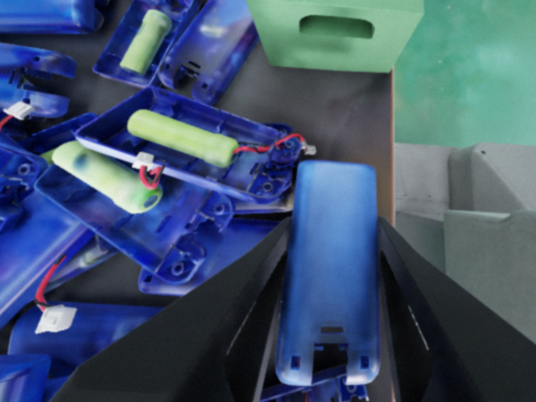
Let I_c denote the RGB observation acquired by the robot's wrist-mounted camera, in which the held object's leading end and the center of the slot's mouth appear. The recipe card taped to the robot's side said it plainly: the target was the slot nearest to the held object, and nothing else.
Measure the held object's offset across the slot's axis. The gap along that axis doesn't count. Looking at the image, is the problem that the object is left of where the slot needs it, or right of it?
It's right of it.

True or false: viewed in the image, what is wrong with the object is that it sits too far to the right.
True

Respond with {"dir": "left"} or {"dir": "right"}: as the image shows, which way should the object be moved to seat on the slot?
{"dir": "left"}

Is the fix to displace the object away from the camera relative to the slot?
No

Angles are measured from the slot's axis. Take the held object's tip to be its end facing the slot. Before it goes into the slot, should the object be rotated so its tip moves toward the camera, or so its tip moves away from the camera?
It should be rotated so its tip moves toward the camera.
